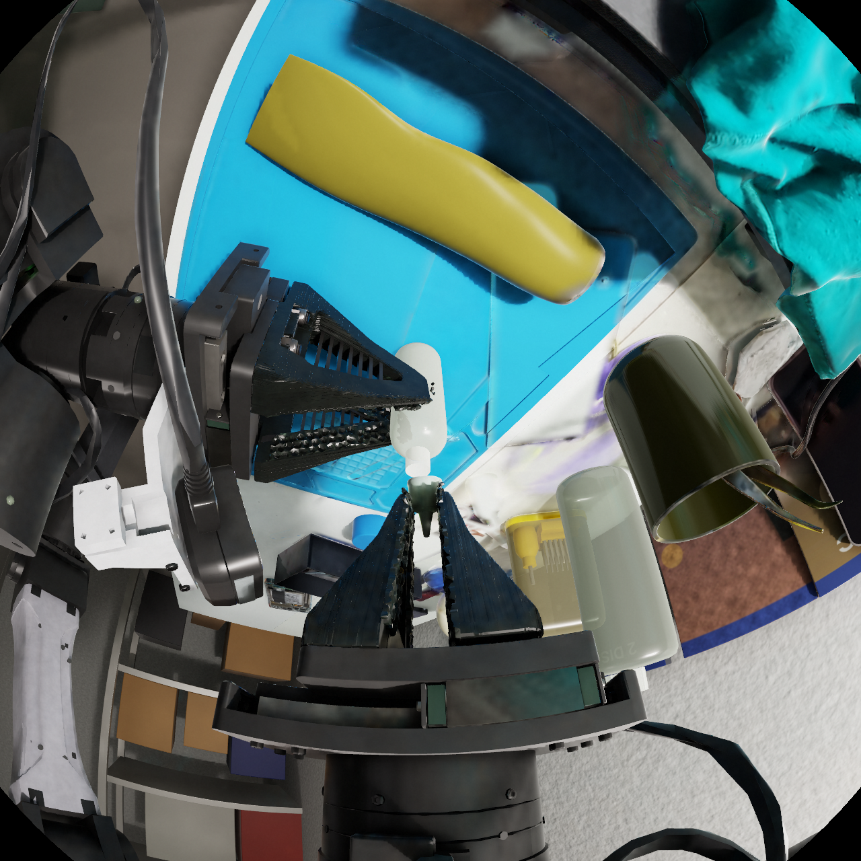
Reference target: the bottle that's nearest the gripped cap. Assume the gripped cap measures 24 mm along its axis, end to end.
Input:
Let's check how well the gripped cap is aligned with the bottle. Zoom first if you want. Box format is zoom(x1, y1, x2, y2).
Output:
zoom(360, 440, 470, 550)
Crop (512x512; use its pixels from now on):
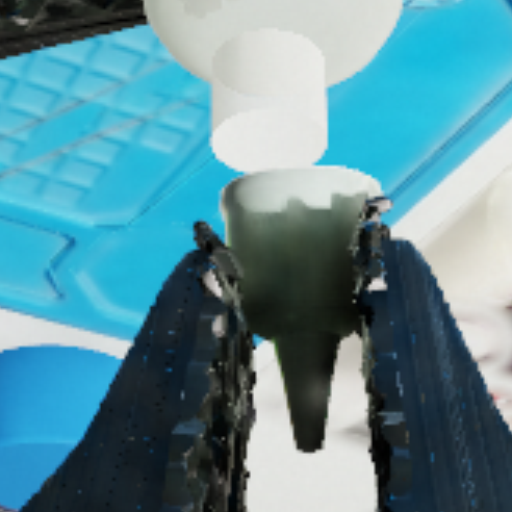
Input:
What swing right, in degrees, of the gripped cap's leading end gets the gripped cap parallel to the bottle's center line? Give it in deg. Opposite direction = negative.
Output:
1
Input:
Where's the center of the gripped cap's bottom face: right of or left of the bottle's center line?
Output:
right
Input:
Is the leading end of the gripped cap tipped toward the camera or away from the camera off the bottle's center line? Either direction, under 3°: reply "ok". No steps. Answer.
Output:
toward
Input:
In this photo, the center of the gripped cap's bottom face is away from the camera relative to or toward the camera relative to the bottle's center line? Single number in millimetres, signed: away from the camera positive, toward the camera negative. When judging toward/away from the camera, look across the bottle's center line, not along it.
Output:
1
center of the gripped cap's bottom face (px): (300, 193)
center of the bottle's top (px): (269, 142)
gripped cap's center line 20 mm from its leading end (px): (309, 406)
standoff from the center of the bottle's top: 5 mm
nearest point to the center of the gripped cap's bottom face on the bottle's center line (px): (269, 190)
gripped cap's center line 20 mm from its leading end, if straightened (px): (306, 387)
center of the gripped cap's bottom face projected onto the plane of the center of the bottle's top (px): (299, 145)
